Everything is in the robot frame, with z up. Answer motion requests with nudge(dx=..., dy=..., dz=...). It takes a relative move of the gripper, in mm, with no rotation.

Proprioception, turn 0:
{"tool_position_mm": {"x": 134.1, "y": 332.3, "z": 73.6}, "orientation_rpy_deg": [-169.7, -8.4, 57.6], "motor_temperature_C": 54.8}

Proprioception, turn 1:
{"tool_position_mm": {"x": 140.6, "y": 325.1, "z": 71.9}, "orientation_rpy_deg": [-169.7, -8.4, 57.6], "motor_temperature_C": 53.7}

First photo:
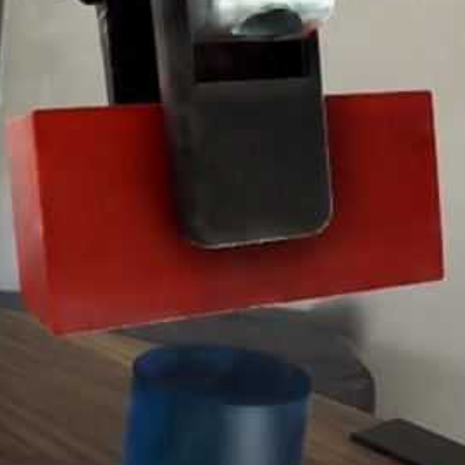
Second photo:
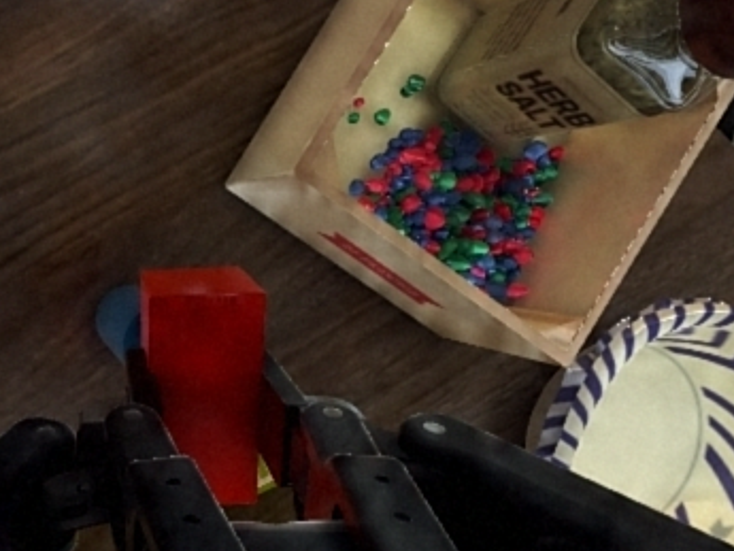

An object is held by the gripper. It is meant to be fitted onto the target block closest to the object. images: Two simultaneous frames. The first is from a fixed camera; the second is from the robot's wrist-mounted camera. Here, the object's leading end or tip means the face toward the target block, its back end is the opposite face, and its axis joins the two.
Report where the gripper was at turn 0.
{"x": 134.1, "y": 332.3, "z": 73.6}

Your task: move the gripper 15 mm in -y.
nudge(dx=0.0, dy=-15.0, dz=0.0)
